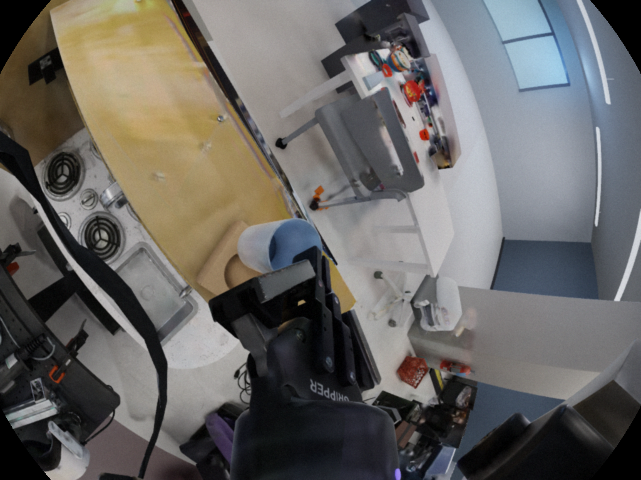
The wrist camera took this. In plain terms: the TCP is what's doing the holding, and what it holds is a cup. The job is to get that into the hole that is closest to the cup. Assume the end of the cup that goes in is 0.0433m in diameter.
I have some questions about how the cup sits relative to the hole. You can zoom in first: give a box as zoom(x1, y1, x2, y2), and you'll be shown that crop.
zoom(160, 140, 330, 310)
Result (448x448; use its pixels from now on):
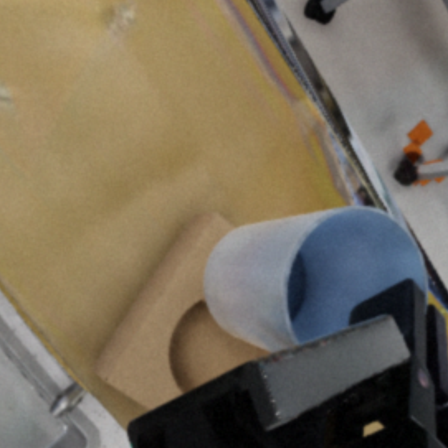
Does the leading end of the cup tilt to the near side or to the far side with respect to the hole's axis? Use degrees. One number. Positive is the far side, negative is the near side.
-0.6
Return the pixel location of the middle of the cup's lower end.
[256, 282]
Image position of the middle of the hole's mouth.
[224, 352]
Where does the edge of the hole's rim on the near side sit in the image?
[170, 340]
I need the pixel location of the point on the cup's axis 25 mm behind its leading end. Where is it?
[290, 286]
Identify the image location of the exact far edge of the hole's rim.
[274, 363]
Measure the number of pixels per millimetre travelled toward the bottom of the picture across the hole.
2.5
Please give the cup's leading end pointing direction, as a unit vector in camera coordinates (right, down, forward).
[-0.65, -0.02, 0.76]
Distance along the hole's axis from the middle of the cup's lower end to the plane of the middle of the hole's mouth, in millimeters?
28.6 mm
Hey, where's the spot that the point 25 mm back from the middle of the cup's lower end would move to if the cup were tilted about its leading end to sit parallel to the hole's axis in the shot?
[289, 286]
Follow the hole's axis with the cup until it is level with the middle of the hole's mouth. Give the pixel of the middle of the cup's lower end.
[225, 278]
